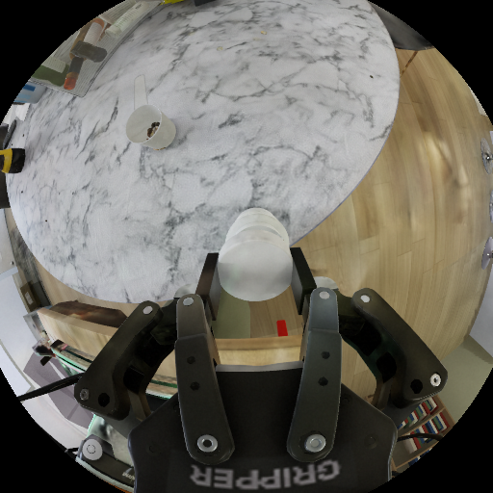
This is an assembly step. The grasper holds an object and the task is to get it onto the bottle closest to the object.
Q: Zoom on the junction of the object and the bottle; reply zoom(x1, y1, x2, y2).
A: zoom(210, 220, 330, 340)
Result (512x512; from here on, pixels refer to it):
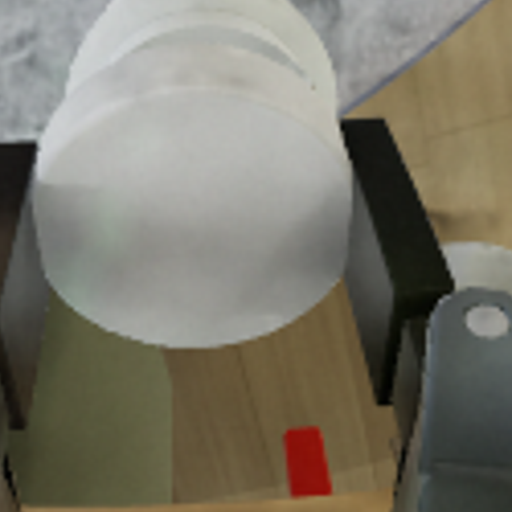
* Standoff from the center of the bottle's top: 11 mm

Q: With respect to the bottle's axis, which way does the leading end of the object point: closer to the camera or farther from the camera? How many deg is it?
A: Closer, 15.2 degrees

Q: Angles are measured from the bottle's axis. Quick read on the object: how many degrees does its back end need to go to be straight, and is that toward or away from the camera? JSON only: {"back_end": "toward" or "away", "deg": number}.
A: {"back_end": "toward", "deg": 15.2}
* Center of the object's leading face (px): (192, 182)
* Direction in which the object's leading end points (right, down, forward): [0.02, -0.52, 0.86]
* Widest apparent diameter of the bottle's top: 250 px
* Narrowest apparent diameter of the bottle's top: 234 px
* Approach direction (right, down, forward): [0.03, -0.27, 0.96]
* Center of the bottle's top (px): (205, 149)
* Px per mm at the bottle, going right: 6.2
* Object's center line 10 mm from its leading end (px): (193, 224)
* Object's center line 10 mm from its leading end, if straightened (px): (193, 208)
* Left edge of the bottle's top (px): (80, 156)

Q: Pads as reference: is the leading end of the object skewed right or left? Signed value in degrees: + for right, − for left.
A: 0.8
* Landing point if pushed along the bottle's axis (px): (192, 159)
